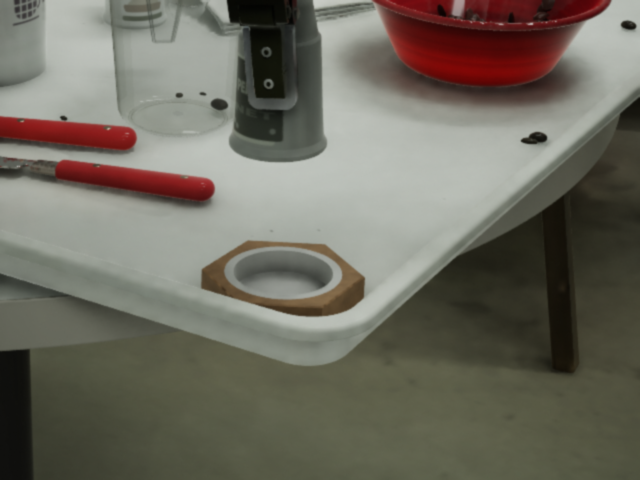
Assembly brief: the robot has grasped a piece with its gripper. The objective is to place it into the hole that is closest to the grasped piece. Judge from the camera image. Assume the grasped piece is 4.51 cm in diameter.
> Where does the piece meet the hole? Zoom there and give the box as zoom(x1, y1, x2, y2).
zoom(160, 30, 440, 310)
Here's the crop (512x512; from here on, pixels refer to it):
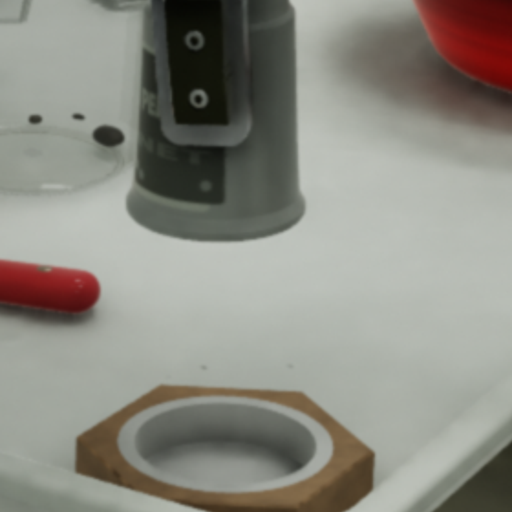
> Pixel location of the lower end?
[215, 209]
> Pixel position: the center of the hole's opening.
[225, 442]
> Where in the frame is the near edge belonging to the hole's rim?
[224, 484]
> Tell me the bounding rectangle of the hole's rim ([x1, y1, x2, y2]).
[134, 403, 316, 484]
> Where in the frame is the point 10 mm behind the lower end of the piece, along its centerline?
[216, 172]
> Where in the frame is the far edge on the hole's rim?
[226, 403]
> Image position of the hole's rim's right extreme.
[316, 446]
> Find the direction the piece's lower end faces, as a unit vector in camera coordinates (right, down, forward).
[-0.03, 0.91, 0.41]
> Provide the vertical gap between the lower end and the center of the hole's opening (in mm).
56
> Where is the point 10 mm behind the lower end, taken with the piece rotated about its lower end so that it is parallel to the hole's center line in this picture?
[216, 172]
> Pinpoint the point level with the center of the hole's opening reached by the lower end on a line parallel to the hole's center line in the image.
[208, 409]
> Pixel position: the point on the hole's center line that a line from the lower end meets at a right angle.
[233, 239]
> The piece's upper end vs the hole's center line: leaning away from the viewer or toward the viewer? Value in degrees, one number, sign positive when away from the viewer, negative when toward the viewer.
+1.2
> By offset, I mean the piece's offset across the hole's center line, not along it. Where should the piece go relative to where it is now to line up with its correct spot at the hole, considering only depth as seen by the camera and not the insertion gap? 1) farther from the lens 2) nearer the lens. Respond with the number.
2
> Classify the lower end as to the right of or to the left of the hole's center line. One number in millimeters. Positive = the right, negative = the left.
-5
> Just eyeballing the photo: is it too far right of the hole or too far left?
It's too far left.
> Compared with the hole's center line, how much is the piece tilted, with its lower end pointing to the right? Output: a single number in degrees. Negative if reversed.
+0.9
